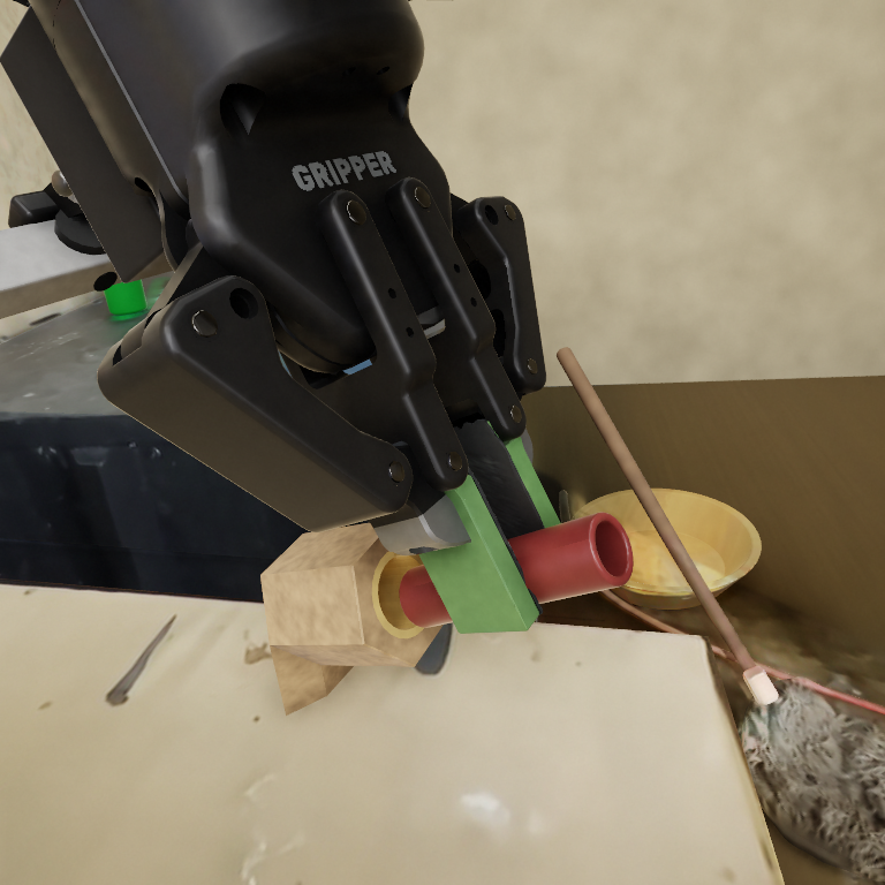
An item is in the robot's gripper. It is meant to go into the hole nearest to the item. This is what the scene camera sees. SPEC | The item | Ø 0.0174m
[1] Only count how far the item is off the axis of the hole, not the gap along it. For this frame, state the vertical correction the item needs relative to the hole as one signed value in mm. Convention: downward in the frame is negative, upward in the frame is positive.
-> +1.8 mm
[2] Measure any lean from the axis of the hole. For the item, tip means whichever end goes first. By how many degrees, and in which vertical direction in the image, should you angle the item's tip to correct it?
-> 7.3° up
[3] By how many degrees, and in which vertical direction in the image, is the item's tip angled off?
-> 7.3° down
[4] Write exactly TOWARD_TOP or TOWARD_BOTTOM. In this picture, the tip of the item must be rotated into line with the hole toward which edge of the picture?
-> TOWARD_TOP
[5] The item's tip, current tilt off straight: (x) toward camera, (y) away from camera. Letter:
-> y
